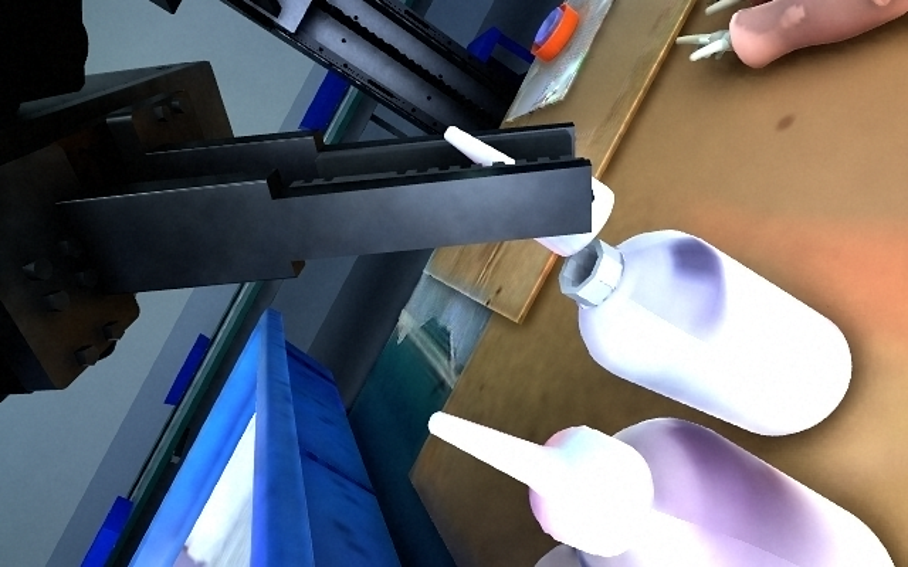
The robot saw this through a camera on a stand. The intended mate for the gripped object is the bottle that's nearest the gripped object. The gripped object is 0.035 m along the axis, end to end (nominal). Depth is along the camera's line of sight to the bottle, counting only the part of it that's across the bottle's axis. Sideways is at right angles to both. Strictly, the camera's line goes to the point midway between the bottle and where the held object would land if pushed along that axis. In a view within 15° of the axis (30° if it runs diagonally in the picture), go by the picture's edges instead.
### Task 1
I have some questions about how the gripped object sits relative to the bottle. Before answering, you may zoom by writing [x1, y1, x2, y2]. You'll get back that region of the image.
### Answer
[380, 120, 670, 410]
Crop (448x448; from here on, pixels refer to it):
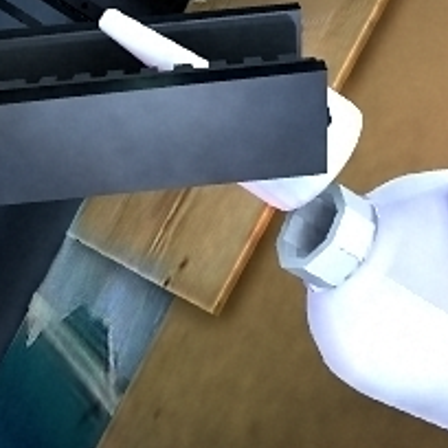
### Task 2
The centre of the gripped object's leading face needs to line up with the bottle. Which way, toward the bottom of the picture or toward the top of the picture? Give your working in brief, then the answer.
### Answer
Leading end at (319, 160), bottle at (309, 225)
Gap along the axis ≈ 0.2 mm
Pushed straight on, it lands at (320, 160)
Its miss has a component of 60.6 px toward the top of the picture
Scale that way ≈ 7.8 px/mm
Offset = 60.6 / 7.8 = 7.8 mm
So: Down
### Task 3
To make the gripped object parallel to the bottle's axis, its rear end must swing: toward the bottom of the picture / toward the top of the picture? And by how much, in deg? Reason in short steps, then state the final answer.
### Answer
Leading end at (319, 160)
30 mm back along its center line: (137, 36)
If it were straight, that would be at (135, 40)
The difference has a component of 4.4 px toward the top of the picture
At about 8.5 px/mm, that's 4.4 / 8.5 = 0.5 mm
Its rear end leans asin(0.5 / 30) = 1° that way, so its leading end points toward the bottom of the picture
So: 1 deg down
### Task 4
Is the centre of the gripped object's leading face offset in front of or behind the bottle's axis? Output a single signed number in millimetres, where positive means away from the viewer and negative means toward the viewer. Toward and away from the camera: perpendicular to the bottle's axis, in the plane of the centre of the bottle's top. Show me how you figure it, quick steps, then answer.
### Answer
Leading end at (319, 160), bottle at (309, 225)
Gap along the axis ≈ 0.2 mm
Pushed straight on, it lands at (320, 160)
Its miss has a component of 26.0 px away from the viewer
Scale that way ≈ 3.91 px/mm
Offset = 26.0 / 3.91 = 6.6 mm
So: 6.6
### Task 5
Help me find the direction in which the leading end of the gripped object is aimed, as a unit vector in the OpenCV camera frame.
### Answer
[0.82, 0.46, 0.35]
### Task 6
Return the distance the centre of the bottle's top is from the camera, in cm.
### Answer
11.2 cm
